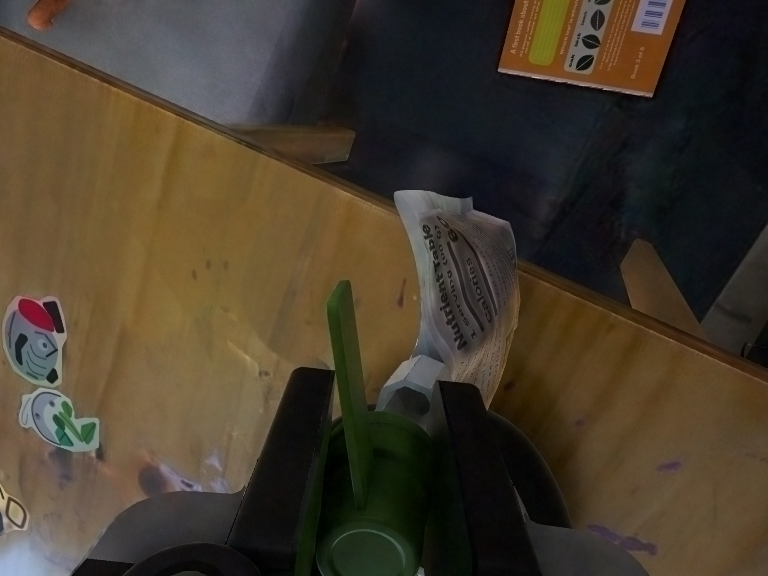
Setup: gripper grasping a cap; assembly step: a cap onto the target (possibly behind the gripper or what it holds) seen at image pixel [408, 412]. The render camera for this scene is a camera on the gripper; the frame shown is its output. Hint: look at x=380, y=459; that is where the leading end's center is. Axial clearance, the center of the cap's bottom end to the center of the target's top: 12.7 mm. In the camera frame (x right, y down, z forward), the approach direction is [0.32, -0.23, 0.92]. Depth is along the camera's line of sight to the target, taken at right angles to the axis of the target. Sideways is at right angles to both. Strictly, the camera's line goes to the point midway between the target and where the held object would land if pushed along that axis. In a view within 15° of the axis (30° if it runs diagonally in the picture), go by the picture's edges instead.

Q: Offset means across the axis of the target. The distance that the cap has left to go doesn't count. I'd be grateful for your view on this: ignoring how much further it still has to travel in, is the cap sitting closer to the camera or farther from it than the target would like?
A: farther
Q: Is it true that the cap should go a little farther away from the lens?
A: No
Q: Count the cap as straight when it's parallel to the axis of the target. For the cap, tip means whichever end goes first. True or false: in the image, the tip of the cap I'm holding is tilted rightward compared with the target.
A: False
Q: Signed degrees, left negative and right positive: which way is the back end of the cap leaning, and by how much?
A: +13°
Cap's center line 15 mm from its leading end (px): x=369, y=530
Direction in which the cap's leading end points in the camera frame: [0.09, -0.29, 0.95]
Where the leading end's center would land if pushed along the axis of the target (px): x=403, y=421
